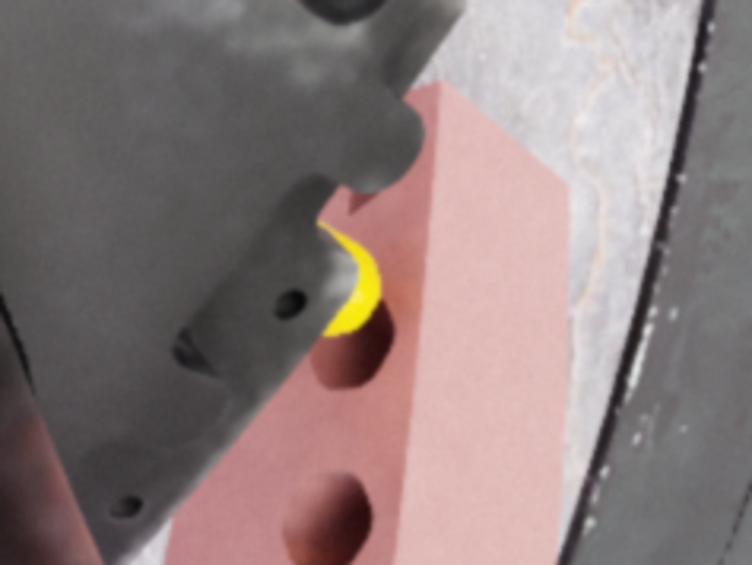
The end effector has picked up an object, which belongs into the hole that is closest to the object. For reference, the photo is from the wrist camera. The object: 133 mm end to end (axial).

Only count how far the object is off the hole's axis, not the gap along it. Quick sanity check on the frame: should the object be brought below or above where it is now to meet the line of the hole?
Below
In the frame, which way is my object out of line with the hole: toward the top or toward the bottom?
top
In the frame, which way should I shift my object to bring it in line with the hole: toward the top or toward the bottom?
bottom
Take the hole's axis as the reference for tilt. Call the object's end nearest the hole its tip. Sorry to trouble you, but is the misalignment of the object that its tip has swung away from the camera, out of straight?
No
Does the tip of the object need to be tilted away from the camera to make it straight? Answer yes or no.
yes
